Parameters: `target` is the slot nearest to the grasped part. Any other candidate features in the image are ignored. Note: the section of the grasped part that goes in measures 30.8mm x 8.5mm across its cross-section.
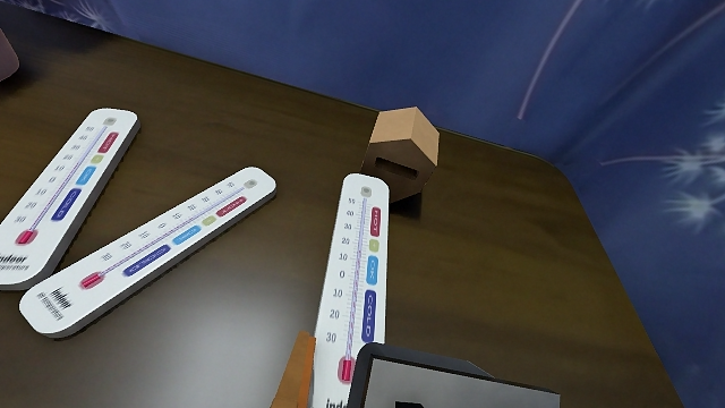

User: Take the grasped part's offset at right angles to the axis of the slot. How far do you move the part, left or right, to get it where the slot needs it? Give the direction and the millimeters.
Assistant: 18 mm right

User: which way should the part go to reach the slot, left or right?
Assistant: right

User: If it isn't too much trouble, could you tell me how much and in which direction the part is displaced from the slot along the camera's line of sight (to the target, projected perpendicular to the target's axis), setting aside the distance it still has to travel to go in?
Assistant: 3 mm away from the camera

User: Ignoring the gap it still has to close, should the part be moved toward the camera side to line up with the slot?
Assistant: Yes

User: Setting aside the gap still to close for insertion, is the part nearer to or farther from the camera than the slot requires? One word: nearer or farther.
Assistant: farther

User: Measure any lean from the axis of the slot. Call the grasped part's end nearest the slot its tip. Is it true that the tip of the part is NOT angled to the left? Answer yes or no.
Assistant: no

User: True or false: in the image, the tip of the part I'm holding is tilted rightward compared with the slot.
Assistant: False

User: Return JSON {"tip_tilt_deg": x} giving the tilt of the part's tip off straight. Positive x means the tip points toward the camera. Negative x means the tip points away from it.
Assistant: {"tip_tilt_deg": -2}

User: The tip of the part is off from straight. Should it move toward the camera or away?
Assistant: toward

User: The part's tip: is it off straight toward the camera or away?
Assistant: Away, by 2°.
